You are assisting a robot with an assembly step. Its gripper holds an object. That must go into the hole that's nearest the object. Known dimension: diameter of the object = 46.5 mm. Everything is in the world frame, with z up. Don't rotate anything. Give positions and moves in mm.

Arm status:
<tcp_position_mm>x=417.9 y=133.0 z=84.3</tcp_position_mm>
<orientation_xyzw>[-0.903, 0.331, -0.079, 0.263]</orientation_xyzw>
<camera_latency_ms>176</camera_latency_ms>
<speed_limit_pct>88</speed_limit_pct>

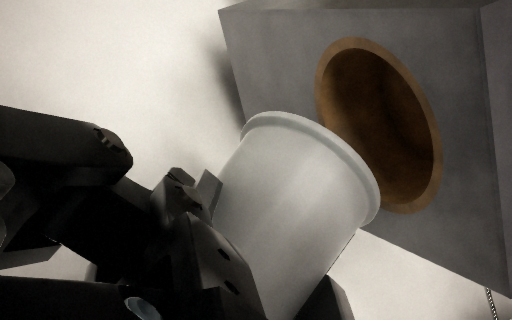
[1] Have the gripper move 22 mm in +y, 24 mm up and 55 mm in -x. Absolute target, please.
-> x=362.9 y=155.0 z=108.3
